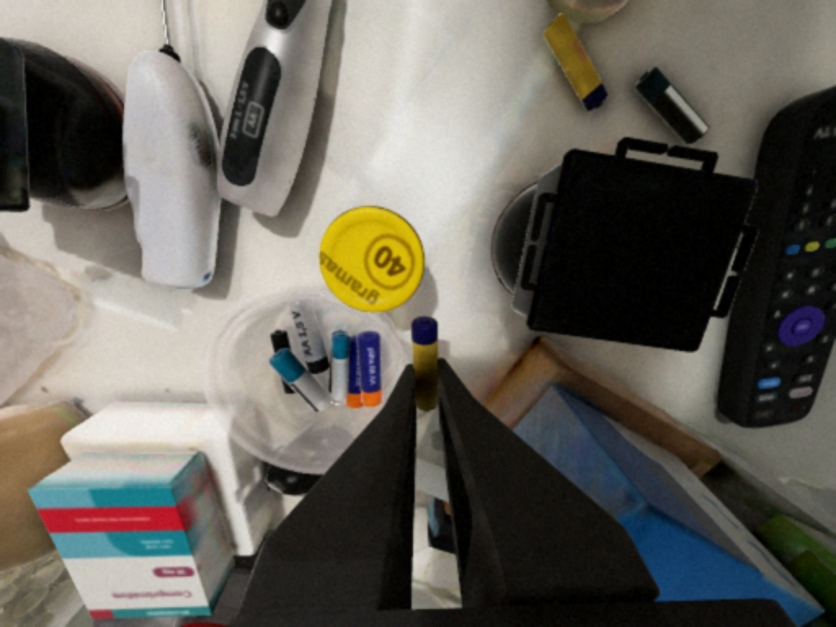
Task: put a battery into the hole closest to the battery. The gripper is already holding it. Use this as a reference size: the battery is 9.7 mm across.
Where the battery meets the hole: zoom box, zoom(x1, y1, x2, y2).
zoom(350, 320, 530, 500)
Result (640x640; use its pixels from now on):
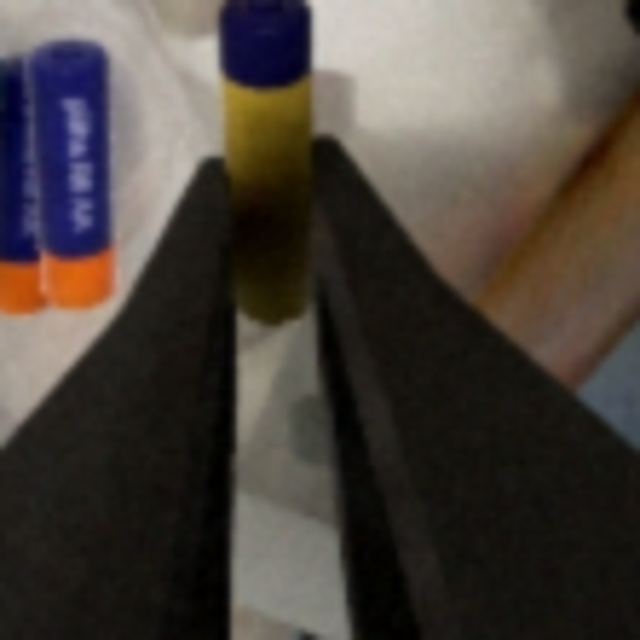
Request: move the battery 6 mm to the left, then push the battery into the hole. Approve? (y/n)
No. That move goes the wrong way. Tilt the battery's back end 4° nearer to the camera, pivoting on its leading end. Move the battery 6 mm to the right. Then slide it straight in.
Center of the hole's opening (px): [321, 429]
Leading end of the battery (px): [273, 297]
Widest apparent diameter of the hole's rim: 78 px
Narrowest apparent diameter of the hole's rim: 72 px
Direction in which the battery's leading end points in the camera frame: [0.04, 0.87, 0.49]
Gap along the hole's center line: 28 mm
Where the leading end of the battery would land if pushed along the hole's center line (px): [276, 432]
